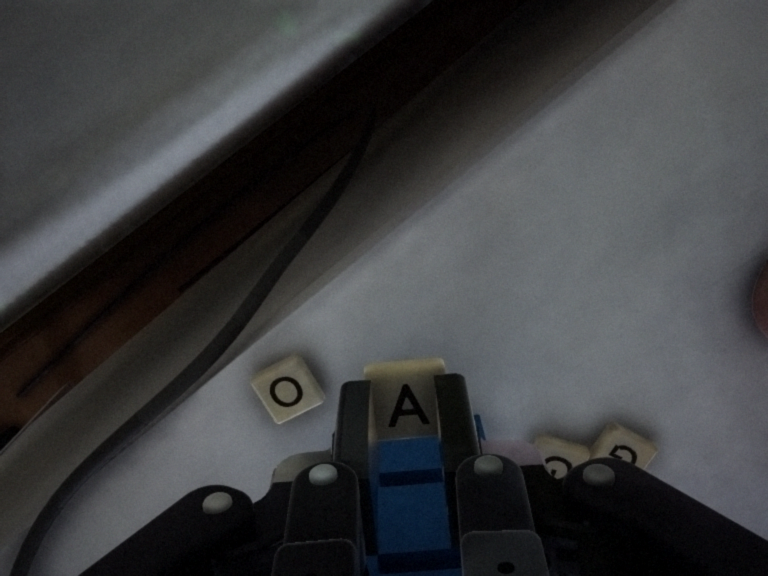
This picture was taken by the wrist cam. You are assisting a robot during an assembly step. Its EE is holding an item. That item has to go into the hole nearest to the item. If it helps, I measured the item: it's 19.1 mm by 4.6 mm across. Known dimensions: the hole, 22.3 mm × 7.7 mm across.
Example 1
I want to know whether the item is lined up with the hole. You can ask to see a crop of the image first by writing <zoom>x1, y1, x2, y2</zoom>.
<zoom>260, 206, 630, 576</zoom>
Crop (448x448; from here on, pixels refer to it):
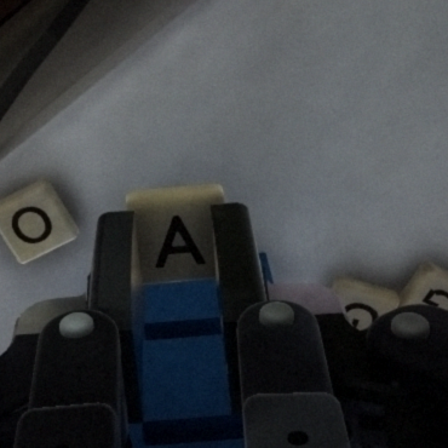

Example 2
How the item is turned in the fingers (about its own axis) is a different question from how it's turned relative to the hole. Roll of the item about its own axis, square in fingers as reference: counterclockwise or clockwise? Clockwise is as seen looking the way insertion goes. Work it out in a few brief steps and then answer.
Across its leading end, its midline runs from (134, 282) to (229, 273)
Square in the fingers, that would run from (134, 281) to (229, 274)
So it's rolled about 2° counterclockwise
Final answer: counterclockwise

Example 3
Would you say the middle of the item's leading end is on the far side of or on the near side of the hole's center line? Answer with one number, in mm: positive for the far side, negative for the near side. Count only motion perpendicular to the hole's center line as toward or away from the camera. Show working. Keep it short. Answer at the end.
Leading end at (181, 278), hole at (195, 429)
Gap along the axis ≈ 33.6 mm
Pushed straight in, it lands at (195, 417)
Its miss has a component of 12.0 px to the far side
Scale that way ≈ 3.12 px/mm
Offset = 12.0 / 3.12 = 3.8 mm
Final answer: 3.8

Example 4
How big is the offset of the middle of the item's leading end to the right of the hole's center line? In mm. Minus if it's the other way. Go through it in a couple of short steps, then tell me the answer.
Leading end at (181, 278), hole at (195, 429)
Gap along the axis ≈ 33.6 mm
Pushed straight in, it lands at (195, 417)
Its miss has a component of 1.1 px right
Scale that way ≈ 4.74 px/mm
Offset = 1.1 / 4.74 = 0.2 mm
Final answer: 0.2
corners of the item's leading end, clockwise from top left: (134, 276), (228, 268), (230, 279), (134, 288)
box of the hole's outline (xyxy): [141, 413, 250, 446]
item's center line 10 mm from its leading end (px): (177, 233)
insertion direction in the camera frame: [0.10, 0.95, 0.31]
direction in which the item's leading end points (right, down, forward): [0.09, 0.95, 0.31]
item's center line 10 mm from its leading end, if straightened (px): (177, 233)
